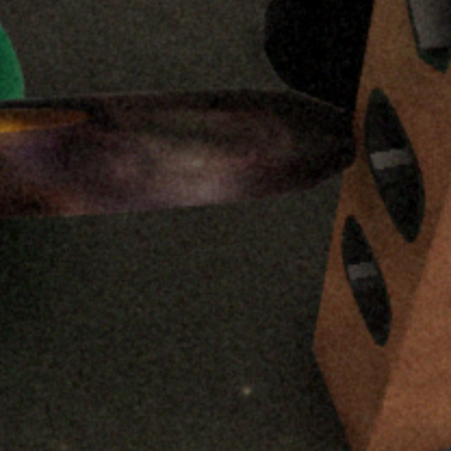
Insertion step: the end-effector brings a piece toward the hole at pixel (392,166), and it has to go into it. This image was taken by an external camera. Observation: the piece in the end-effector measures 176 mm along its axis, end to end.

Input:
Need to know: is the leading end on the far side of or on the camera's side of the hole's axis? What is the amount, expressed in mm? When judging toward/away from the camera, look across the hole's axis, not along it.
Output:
far side, 15.7 mm
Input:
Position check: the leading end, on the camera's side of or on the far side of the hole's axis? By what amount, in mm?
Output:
far side, 15.7 mm
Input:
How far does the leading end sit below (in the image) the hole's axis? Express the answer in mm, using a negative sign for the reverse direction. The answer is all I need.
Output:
-6.4
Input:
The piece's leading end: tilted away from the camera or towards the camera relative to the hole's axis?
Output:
towards
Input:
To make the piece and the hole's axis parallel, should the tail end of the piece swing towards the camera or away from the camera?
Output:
towards
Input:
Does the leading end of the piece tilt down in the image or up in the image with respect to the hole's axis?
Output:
down
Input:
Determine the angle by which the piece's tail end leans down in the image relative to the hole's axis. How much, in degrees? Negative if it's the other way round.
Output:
-6
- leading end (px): [348, 138]
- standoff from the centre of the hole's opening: 2.3 mm
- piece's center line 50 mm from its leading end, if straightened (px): [85, 176]
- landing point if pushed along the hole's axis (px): [359, 136]
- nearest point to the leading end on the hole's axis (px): [381, 168]
